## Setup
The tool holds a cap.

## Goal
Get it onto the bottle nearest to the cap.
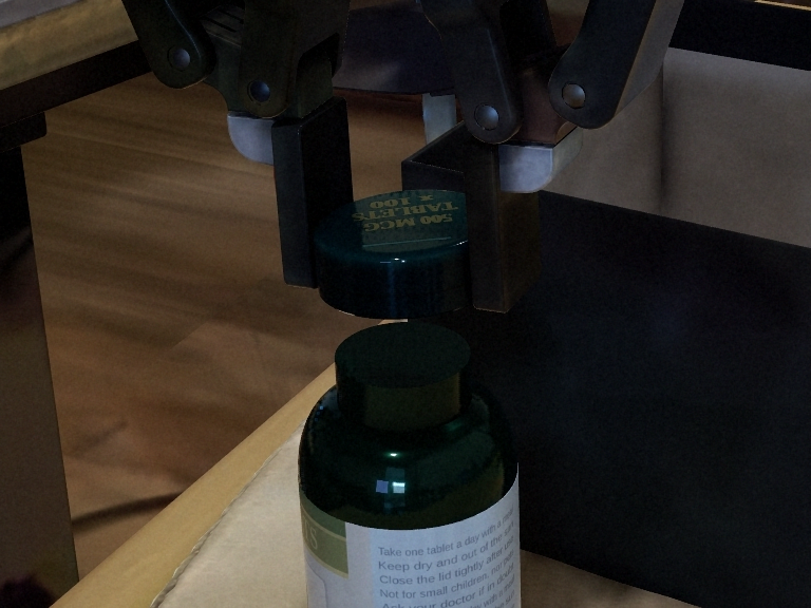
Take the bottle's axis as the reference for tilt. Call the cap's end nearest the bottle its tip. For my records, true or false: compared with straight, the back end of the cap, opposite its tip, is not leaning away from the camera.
False

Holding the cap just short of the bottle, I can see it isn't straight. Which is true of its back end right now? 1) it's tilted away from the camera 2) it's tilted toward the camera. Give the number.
1

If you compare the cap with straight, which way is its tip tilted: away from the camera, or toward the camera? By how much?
Toward the camera, 5 degrees

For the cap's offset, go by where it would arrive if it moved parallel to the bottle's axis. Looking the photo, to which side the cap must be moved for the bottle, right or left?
Left

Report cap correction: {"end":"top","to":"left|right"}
{"end":"top","to":"right"}

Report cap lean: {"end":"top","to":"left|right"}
{"end":"top","to":"left"}

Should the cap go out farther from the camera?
Yes

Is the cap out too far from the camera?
No
